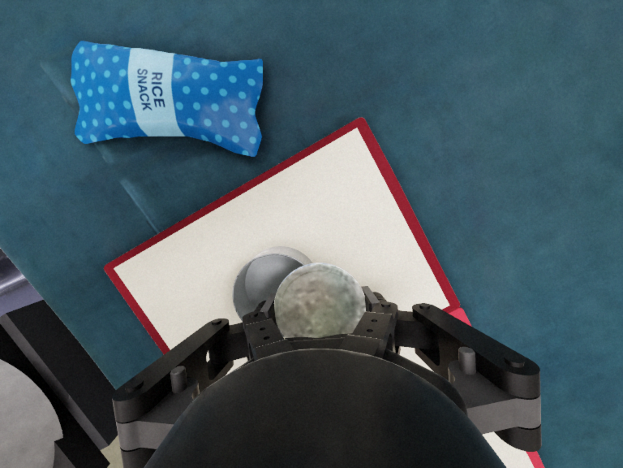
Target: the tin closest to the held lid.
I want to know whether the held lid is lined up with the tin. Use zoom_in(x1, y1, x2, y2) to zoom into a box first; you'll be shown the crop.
zoom_in(170, 130, 480, 440)
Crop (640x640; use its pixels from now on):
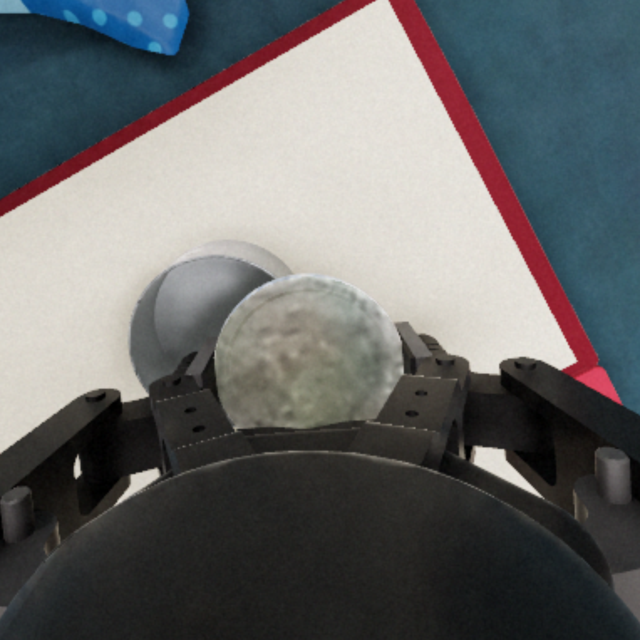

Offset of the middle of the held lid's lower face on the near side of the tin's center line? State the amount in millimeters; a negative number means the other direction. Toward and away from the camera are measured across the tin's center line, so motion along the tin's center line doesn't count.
-0.9

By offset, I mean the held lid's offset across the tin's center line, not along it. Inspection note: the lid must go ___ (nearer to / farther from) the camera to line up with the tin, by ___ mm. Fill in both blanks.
Nearer to, 0.9 mm

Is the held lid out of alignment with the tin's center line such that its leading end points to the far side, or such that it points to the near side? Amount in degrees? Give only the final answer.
2° to the far side
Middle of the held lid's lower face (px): [309, 365]
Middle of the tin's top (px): [218, 343]
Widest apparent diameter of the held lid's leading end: 189 px
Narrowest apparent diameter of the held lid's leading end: 180 px
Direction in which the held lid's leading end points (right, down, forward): [0.02, -0.11, 0.99]
